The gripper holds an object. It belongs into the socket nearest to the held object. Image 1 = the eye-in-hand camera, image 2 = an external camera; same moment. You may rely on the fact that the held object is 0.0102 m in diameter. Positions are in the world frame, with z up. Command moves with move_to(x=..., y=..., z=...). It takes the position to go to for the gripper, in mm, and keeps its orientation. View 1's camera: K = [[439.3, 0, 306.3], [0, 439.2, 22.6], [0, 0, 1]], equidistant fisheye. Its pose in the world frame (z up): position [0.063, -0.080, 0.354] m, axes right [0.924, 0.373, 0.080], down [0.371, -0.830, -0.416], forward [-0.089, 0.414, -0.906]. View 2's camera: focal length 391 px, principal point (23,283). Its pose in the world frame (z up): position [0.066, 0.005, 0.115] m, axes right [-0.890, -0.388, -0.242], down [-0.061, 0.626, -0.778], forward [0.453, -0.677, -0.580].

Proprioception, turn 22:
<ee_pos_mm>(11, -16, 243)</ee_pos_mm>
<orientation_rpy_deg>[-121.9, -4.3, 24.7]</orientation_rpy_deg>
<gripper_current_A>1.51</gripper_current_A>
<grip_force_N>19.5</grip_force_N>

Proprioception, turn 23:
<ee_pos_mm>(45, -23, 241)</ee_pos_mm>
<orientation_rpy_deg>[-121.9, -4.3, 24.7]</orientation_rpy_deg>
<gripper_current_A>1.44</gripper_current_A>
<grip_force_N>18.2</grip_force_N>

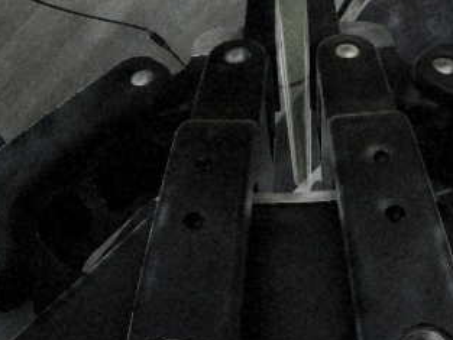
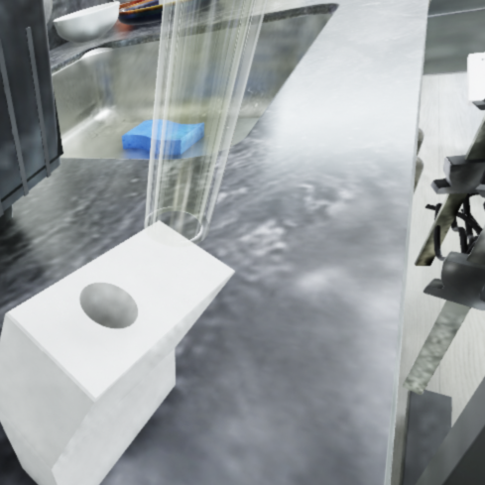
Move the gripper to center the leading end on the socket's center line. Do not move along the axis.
move_to(x=49, y=-23, z=243)
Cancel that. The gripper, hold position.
move_to(x=45, y=-23, z=241)
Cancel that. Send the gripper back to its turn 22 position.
move_to(x=11, y=-16, z=243)
